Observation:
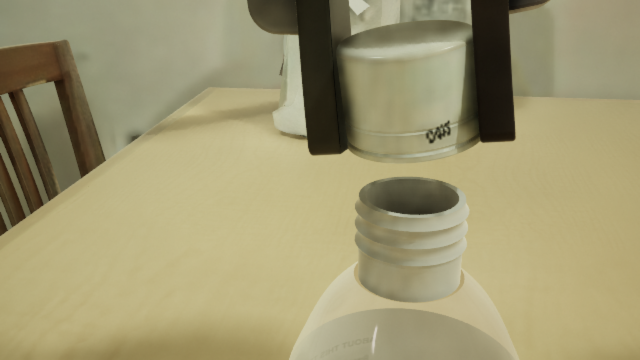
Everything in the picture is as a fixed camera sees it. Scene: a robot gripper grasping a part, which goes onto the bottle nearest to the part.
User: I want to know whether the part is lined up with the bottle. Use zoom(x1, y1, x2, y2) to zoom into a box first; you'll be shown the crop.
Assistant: zoom(320, 10, 570, 260)
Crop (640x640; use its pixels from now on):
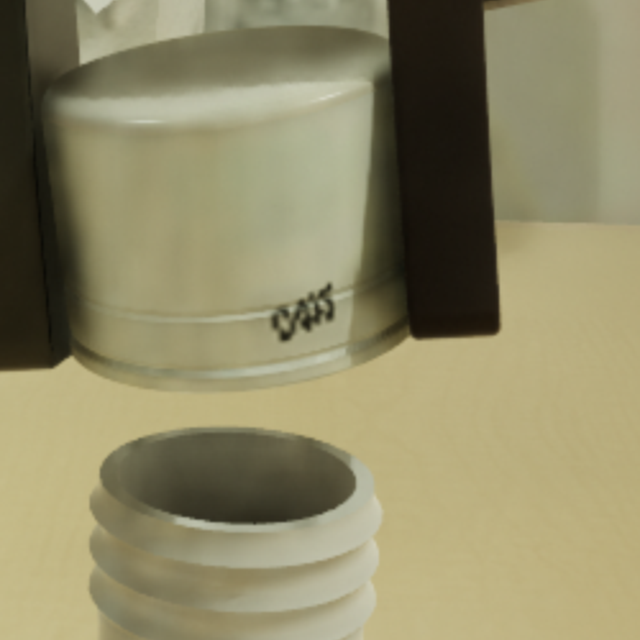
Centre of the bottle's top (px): (235, 475)
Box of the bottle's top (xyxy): [98, 426, 375, 532]
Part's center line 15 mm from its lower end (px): (227, 161)
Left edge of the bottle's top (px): (98, 468)
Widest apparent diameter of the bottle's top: 278 px
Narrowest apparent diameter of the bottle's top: 106 px
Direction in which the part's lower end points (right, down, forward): [0.15, 0.90, 0.41]
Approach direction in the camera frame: [0.01, 0.93, 0.36]
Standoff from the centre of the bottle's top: 1.37 cm
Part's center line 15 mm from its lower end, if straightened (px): (251, 157)
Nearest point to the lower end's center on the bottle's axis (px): (242, 332)
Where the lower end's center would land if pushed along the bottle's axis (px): (237, 461)
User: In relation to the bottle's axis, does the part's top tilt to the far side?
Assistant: No
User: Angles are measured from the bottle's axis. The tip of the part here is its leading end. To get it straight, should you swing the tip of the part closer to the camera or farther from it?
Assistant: closer
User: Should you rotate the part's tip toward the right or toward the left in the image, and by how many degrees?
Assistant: Toward the left, 8°
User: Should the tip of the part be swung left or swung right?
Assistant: It should be swung left.
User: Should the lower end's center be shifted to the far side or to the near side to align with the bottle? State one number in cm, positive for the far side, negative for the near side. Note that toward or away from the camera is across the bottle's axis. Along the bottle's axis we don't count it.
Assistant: -0.33
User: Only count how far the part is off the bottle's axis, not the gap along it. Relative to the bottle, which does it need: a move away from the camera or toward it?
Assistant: toward
